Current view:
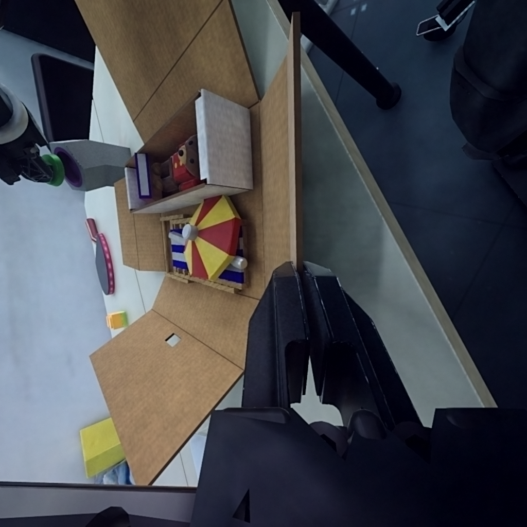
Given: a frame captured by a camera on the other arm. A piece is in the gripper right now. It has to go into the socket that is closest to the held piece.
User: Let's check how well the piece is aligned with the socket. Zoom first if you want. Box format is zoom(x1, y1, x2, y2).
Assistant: zoom(0, 120, 100, 220)
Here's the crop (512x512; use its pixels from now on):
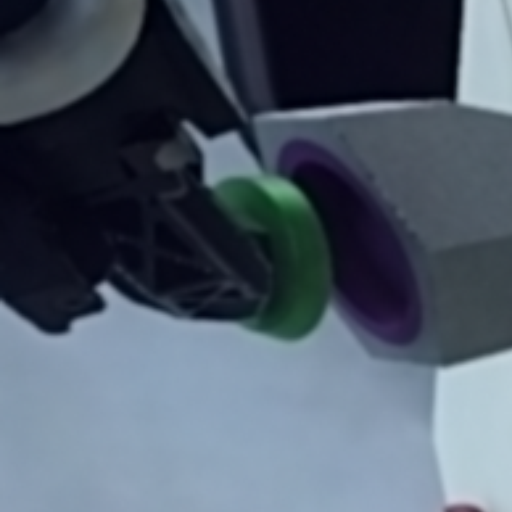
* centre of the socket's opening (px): [349, 246]
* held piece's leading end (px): [278, 260]
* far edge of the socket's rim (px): [313, 253]
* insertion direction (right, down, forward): [0.45, -0.50, 0.74]
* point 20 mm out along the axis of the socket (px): [268, 262]
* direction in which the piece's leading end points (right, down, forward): [0.31, -0.20, 0.93]
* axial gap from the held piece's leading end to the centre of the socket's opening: 17 mm
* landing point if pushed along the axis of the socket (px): [345, 247]
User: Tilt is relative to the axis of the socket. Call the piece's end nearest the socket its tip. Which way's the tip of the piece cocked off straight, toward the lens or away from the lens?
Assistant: Away
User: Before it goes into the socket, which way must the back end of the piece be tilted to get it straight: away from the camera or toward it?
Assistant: The back end must be tilted 11.3° away from the camera.
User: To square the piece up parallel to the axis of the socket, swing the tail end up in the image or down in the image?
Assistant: down
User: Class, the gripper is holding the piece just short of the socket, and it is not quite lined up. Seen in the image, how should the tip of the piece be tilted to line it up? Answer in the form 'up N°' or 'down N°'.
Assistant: up 19.2°
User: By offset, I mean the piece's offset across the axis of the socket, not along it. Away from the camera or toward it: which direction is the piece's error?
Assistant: Away from the camera.
